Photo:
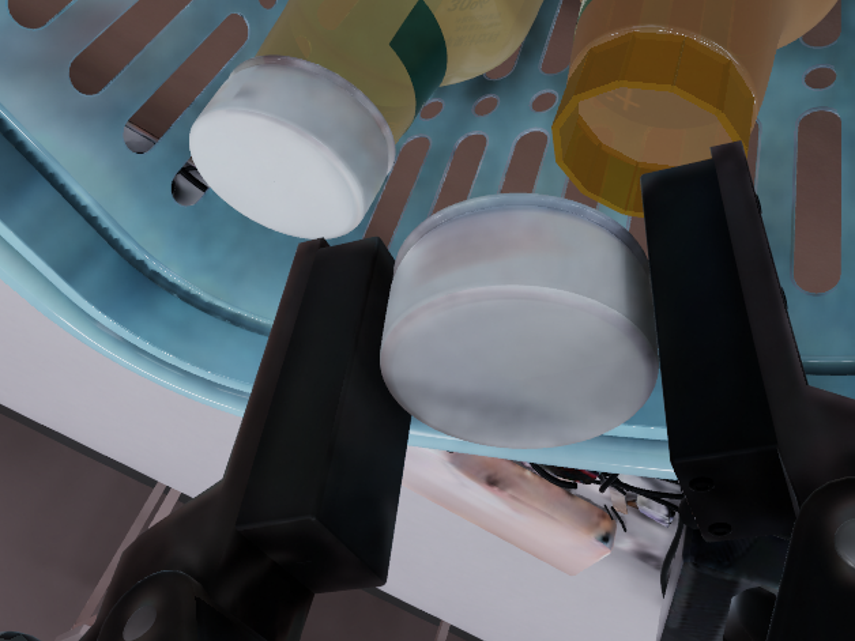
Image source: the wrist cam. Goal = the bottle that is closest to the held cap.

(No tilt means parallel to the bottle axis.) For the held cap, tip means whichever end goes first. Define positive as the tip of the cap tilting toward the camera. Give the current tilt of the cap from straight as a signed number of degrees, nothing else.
-8
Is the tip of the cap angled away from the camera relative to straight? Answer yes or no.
yes
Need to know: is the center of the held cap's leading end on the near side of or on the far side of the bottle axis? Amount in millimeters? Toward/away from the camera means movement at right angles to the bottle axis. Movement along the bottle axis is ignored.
6.2 mm to the far side
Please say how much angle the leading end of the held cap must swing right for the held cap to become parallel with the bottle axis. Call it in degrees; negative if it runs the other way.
13
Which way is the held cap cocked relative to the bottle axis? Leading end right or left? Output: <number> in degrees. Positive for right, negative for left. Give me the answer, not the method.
-13
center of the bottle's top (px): (646, 156)
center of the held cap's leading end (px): (522, 283)
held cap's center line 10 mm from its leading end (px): (520, 337)
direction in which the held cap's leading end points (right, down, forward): [0.03, -0.65, 0.76]
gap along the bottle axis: 27.0 mm
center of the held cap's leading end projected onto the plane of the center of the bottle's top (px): (564, 158)
